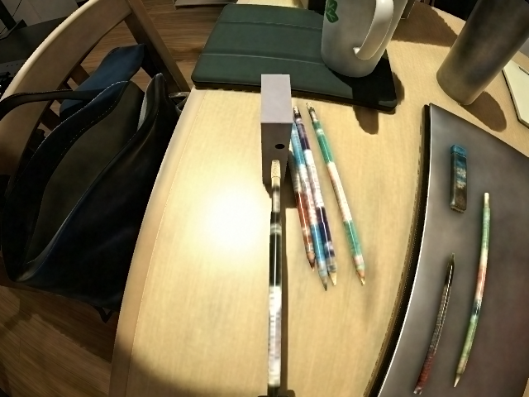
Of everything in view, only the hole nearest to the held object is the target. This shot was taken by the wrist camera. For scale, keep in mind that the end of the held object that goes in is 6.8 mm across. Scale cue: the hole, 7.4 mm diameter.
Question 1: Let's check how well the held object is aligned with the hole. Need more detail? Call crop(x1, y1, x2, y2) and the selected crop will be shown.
crop(220, 110, 320, 210)
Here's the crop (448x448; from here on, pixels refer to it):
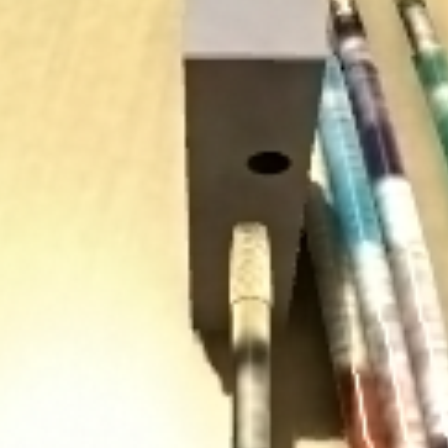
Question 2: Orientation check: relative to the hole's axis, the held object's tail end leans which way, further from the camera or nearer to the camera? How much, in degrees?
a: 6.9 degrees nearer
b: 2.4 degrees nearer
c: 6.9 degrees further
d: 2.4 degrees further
a
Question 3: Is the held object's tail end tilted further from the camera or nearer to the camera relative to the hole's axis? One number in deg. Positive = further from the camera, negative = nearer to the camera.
-6.9
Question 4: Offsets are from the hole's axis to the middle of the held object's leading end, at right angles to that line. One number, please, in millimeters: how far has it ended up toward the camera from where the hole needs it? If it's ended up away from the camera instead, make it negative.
-8.9 mm
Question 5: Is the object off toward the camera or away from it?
away
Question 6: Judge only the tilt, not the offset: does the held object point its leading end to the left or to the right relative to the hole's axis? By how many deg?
right, 0.6 degrees
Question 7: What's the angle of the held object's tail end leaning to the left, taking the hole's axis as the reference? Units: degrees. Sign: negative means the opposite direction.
0.6
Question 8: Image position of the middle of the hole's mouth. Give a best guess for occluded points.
[268, 163]
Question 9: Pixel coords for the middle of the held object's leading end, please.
[250, 229]
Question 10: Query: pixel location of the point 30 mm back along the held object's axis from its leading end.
[250, 390]
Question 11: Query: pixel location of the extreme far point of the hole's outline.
[268, 174]
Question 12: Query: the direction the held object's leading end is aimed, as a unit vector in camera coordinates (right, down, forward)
[0.02, -0.89, 0.45]
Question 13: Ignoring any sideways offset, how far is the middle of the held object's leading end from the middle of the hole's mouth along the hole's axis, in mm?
7.3 mm
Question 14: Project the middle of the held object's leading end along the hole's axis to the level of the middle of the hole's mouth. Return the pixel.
[249, 190]
